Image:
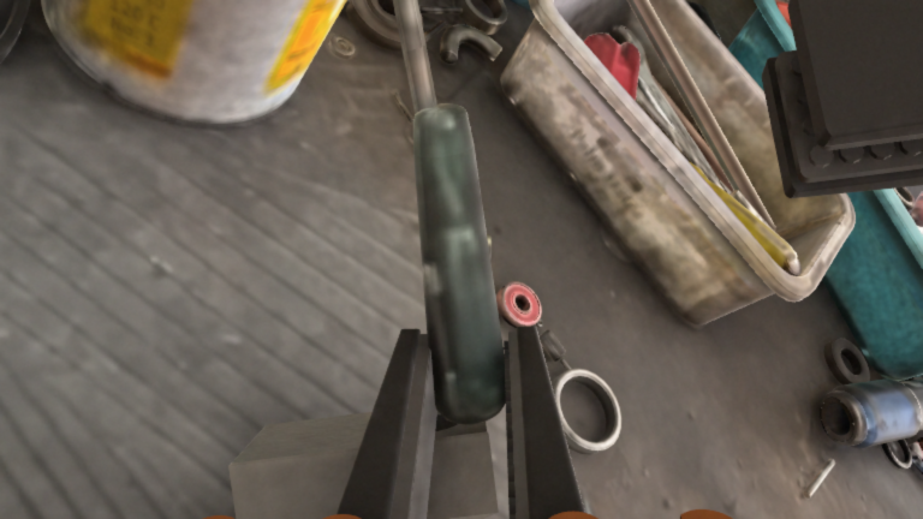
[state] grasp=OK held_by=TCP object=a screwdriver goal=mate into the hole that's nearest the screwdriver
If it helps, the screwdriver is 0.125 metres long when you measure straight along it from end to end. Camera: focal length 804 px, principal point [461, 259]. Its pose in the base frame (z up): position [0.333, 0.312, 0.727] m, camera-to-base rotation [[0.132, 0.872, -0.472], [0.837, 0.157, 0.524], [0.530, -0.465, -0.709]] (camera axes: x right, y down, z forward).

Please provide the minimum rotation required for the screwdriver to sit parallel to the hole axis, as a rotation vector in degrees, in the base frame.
[-1, -16, -12]
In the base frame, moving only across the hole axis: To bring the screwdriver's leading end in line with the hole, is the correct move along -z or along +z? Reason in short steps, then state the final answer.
Move right ≈ -14.1 mm, along [0.00, 0.83, 0.55]
Move farther from the camera ≈ 8.1 mm, along [-0.53, 0.47, -0.71]
z: -14.1 × 0.55 + 8.1 × -0.71 = -13.5 mm
Answer: -z
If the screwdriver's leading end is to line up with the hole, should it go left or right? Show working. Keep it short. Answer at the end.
Leading end at [474, 419], hole at [415, 425]
Gap along the axis ≈ 1.7 mm
Pushed straight in, it lands at [474, 426]
Its miss has a component of 59.0 px right
Scale that way ≈ 4.19 px/mm
Offset = 59.0 / 4.19 = 14.1 mm
Answer: left
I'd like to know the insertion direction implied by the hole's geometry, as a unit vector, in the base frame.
[0.85, 0.29, -0.44]
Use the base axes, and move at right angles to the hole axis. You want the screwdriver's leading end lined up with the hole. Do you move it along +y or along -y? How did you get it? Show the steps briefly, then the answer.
Move right ≈ -14.1 mm, along [0.00, 0.83, 0.55]
Move farther from the camera ≈ 8.1 mm, along [-0.53, 0.47, -0.71]
y: -14.1 × 0.83 + 8.1 × 0.47 = -7.9 mm
Answer: -y
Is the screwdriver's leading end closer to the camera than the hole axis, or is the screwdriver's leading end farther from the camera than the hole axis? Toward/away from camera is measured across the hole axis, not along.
closer
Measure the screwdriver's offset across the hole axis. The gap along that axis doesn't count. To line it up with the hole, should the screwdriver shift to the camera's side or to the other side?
the other side
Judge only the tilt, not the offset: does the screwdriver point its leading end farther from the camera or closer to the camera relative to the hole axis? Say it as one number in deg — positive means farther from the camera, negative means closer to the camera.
20
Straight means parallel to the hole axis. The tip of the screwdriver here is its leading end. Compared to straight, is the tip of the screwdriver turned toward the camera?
No
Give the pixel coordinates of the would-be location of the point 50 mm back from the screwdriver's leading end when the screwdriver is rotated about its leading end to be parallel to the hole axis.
[447, 207]
